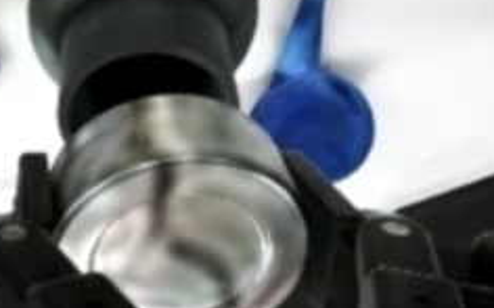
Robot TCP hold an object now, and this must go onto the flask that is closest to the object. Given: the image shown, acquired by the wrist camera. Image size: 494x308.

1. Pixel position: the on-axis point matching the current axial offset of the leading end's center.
(152, 193)
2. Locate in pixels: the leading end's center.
(162, 195)
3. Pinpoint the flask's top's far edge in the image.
(152, 183)
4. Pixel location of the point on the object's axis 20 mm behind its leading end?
(177, 254)
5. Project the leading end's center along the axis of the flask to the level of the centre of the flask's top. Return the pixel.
(156, 121)
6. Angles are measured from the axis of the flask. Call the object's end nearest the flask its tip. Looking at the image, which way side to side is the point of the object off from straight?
Left
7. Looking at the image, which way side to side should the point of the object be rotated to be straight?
Right
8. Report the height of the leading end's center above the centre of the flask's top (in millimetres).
26.8 mm
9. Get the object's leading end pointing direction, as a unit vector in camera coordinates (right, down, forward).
[-0.05, -0.58, 0.81]
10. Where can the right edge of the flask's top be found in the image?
(241, 111)
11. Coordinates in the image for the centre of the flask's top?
(147, 119)
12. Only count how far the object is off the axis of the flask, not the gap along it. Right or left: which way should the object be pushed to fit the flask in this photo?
It should be pushed to the left.
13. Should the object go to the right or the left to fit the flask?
It should go to the left.
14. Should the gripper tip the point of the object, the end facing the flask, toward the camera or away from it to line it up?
Toward the camera
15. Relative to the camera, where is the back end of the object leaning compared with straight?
Toward the camera
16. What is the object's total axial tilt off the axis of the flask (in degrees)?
9°
